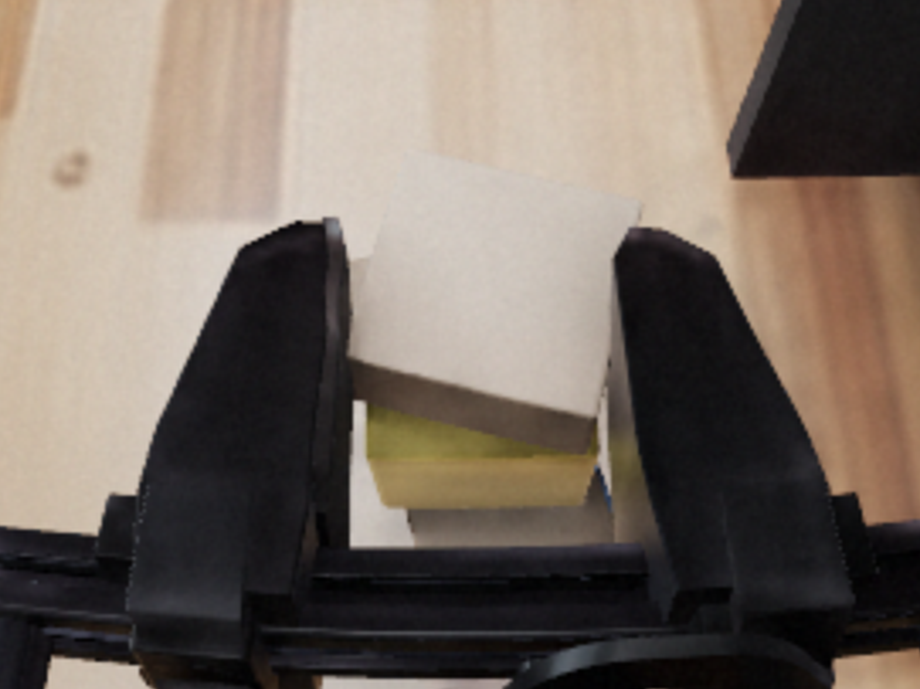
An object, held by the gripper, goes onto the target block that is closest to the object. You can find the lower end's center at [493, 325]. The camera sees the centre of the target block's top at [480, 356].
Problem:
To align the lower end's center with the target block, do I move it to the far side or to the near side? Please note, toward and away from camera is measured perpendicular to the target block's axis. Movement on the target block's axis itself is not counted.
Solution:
near side
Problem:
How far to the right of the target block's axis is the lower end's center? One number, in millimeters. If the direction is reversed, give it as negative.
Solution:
2
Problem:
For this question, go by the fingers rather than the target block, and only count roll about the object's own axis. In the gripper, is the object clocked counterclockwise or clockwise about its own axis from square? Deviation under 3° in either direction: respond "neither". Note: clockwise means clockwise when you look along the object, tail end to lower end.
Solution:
clockwise
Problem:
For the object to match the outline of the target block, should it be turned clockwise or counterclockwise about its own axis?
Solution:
counterclockwise
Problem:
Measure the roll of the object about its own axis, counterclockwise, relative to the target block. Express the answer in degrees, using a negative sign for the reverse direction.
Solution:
-15
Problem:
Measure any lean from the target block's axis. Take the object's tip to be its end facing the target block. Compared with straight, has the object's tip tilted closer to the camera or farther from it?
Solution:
Closer to the camera.
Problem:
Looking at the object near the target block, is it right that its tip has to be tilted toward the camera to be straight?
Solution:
No
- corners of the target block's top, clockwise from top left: [366, 257], [589, 256], [602, 457], [362, 460]
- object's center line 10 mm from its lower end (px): [495, 290]
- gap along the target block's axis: 5 mm
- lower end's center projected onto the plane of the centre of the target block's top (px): [493, 340]
